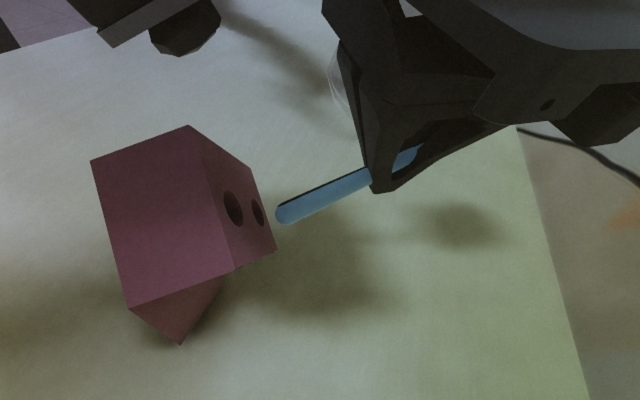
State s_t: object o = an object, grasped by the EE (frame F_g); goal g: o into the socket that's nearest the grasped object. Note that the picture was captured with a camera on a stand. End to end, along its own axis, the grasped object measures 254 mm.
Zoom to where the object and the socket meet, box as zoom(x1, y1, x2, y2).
zoom(220, 140, 360, 280)
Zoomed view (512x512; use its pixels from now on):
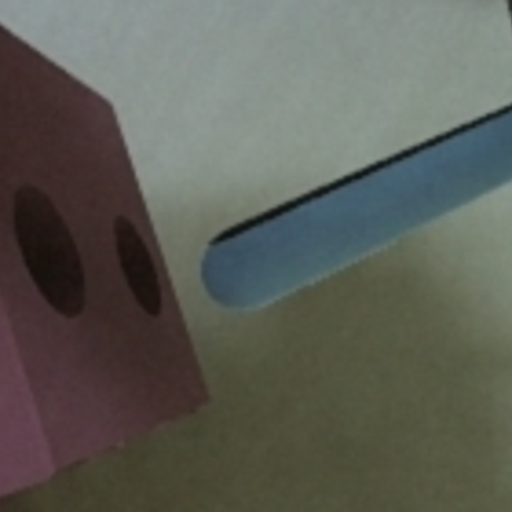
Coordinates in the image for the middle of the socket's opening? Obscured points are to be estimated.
(138,266)
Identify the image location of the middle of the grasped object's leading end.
(207,286)
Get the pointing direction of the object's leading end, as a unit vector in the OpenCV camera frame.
[-0.90, 0.41, 0.14]
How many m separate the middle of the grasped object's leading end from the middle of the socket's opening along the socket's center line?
0.0076 m
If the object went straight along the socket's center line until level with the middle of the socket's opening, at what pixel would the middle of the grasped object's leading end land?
(161,303)
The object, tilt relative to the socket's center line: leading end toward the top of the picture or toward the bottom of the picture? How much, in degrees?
4° down
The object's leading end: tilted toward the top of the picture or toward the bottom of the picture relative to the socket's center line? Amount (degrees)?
4° down
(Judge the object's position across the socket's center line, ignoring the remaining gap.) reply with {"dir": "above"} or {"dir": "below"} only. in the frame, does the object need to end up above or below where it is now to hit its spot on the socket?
{"dir": "above"}
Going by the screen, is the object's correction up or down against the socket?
The correction is up on the screen.
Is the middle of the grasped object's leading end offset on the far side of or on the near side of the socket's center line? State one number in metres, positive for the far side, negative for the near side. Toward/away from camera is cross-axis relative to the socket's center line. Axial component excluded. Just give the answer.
+0.0051
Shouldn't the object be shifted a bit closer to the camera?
Yes
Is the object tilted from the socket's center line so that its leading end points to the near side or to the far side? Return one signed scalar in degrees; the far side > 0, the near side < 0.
+8
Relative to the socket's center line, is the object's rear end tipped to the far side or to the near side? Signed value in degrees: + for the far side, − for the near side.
-8
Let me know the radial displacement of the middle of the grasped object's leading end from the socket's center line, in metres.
0.0082
